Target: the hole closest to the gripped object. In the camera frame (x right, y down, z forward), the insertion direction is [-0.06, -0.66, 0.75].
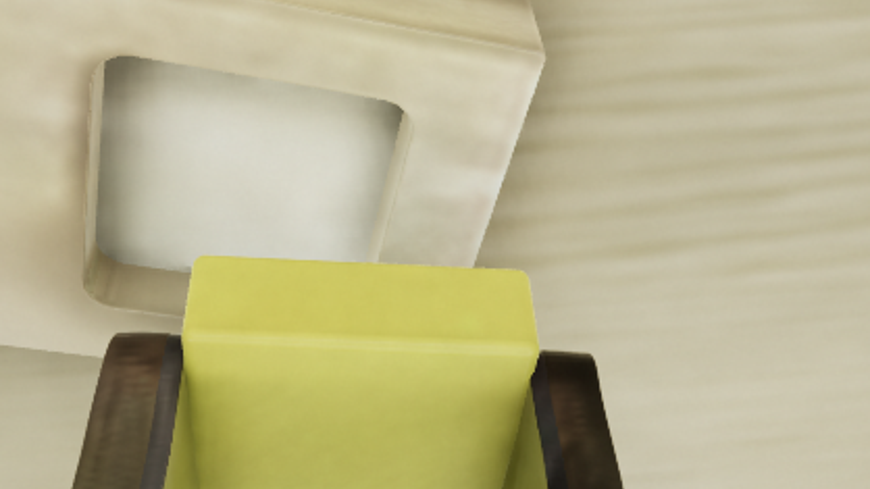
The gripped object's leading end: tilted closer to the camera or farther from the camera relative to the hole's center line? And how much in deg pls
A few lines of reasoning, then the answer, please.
If it were straight, the gripped object would be seen about 44° from end-on
It's seen about 49° from end-on
Its tail end leans 49 - 44 = 5° farther from the camera, so its leading end points closer to the camera
Final answer: Closer, 5 deg
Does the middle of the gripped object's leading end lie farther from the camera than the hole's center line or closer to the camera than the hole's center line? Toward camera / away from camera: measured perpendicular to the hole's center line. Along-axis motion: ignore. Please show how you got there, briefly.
Leading end at (355, 360), hole at (240, 212)
Gap along the axis ≈ 23.7 mm
Pushed straight in, it lands at (352, 224)
Its miss has a component of 6.4 px farther from the camera
Scale that way ≈ 6.78 px/mm
Offset = 6.4 / 6.78 = 0.9 mm
Final answer: Farther
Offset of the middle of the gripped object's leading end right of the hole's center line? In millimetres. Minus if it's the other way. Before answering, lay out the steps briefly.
Leading end at (355, 360), hole at (240, 212)
Gap along the axis ≈ 23.7 mm
Pushed straight in, it lands at (352, 224)
Its miss has a component of 112.5 px right
Scale that way ≈ 8.42 px/mm
Offset = 112.5 / 8.42 = 13.4 mm
Final answer: 13.4
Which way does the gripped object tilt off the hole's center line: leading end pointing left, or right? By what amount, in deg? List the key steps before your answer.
Leading end at (355, 360)
10 mm back along its center line: (354, 437)
If it were straight, that would be at (356, 431)
The difference has a component of 1.3 px left
At about 10.27 px/mm, that's 1.3 / 10.27 = 0.1 mm
Its tail end leans asin(0.1 / 10) = 1° that way, so its leading end points right
Final answer: Right, 1 deg
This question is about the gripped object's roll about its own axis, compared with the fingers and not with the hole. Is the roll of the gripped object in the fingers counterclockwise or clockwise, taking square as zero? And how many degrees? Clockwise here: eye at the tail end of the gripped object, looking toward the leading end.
Clockwise, 1 deg
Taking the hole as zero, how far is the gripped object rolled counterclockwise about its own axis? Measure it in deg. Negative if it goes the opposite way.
8
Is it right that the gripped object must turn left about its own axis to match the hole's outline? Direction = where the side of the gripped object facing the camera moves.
No
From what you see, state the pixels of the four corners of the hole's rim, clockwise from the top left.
(91, 47), (421, 107), (357, 342), (80, 304)
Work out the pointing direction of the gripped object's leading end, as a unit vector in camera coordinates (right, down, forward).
[-0.03, -0.73, 0.69]
